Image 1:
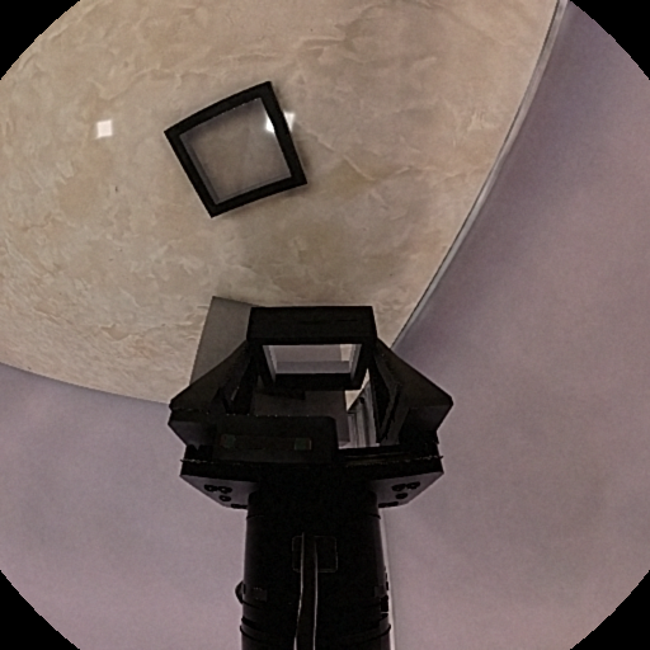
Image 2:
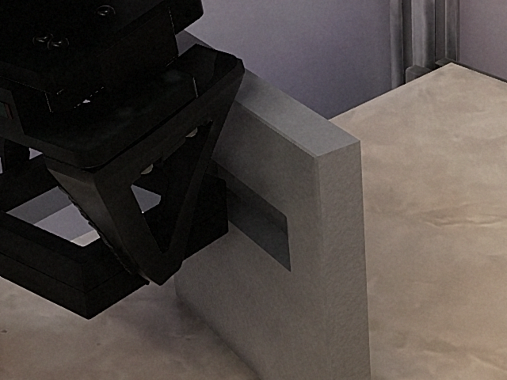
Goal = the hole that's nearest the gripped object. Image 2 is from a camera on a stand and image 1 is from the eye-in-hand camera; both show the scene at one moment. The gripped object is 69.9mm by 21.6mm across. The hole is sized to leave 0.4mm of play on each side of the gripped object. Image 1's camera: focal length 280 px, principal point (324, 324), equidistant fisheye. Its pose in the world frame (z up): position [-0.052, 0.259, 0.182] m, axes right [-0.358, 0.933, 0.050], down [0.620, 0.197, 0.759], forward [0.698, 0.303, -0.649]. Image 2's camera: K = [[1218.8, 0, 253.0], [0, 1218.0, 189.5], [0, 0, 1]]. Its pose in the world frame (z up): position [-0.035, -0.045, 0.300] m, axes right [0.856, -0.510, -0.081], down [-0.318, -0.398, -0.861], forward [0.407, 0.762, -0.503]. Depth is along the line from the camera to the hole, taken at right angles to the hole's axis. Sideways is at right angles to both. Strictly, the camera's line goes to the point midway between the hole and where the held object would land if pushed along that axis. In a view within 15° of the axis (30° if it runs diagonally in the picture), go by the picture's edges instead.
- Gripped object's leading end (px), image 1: (313, 378)
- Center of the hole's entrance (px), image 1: (265, 381)
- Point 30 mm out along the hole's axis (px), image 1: (274, 360)
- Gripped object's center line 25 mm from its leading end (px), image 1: (312, 362)
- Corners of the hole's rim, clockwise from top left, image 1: (221, 360), (309, 375), (310, 400), (217, 386)
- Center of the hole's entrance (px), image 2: (236, 202)
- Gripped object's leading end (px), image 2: (157, 179)
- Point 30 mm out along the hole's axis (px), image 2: (161, 230)
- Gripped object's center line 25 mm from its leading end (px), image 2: (109, 205)
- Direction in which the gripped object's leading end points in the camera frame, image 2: [0.64, -0.39, 0.67]
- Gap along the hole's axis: 15 mm
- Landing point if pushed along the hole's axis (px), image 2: (192, 166)
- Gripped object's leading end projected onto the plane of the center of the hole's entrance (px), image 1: (307, 387)
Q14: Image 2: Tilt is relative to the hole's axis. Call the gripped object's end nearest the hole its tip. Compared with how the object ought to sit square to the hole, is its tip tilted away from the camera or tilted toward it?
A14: Away from the camera
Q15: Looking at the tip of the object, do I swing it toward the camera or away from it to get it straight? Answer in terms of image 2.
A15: Toward
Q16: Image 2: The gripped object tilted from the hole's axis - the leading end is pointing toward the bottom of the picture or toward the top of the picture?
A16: Up
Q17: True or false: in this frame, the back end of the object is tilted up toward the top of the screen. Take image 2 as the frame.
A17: False
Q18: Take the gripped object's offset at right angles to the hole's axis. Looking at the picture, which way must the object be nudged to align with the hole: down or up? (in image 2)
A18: Down
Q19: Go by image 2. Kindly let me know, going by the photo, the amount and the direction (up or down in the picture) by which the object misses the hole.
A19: Up, 18 mm
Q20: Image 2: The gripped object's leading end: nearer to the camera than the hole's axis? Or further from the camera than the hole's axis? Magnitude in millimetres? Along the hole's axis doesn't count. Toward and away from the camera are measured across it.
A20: 28 mm further
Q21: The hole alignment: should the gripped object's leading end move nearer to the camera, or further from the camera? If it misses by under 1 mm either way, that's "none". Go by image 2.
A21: Nearer
